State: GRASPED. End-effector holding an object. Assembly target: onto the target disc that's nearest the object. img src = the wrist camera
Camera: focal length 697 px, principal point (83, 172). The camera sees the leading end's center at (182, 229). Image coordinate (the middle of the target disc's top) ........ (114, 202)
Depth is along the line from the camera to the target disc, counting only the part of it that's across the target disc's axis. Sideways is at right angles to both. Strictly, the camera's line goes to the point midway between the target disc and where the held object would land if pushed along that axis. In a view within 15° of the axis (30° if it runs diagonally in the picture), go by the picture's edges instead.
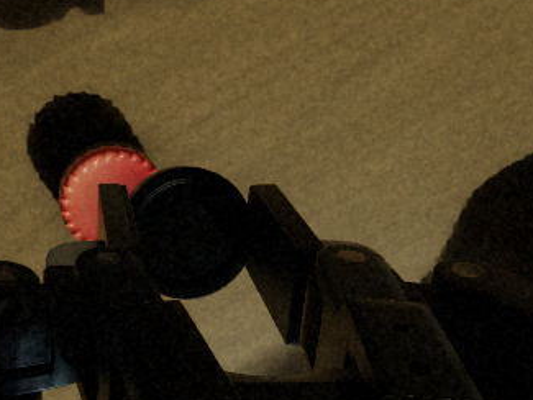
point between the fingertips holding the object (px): (183, 220)
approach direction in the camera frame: [-0.10, -0.29, 0.95]
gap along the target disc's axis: 34.2 mm
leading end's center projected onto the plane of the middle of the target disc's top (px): (155, 187)
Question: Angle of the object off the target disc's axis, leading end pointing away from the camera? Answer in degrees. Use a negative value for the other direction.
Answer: 13
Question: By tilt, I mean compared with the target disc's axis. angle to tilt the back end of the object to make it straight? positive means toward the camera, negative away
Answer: -13°
